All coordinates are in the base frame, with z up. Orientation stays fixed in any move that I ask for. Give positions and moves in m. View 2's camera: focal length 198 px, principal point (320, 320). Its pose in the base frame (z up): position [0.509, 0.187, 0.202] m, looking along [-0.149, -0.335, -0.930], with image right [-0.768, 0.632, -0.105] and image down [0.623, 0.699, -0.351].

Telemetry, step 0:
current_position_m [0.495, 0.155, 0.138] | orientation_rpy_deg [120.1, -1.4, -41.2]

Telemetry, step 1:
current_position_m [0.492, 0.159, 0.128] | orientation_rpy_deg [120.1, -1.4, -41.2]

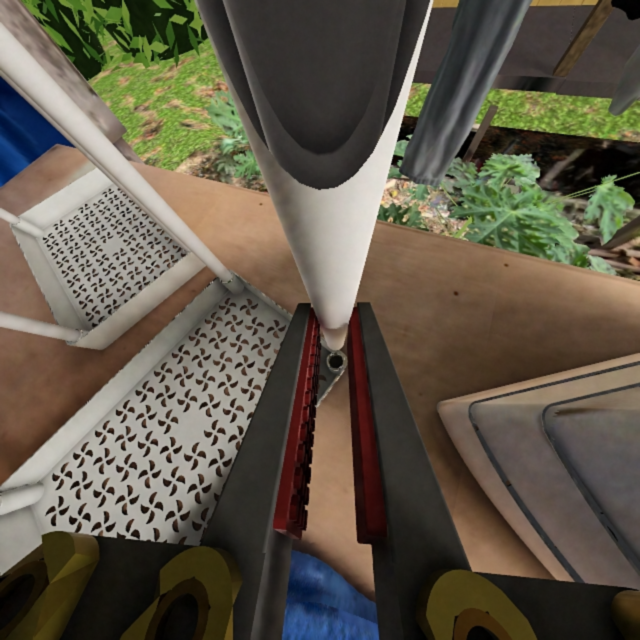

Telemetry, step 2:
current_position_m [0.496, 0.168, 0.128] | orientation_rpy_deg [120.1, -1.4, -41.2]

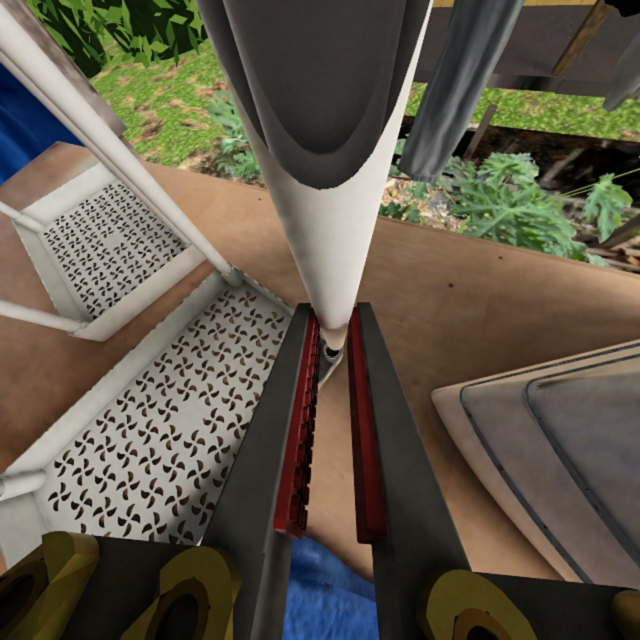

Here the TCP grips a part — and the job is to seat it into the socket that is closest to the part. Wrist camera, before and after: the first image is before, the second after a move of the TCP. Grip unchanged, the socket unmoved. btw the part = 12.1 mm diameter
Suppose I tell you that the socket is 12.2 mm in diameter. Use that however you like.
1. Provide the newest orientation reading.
[120.1, -1.4, -41.2]
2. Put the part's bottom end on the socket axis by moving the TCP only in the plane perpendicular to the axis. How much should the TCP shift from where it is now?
[0.002, -0.004, 0.000]
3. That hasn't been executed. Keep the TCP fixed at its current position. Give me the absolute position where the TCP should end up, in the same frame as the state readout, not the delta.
[0.496, 0.168, 0.128]
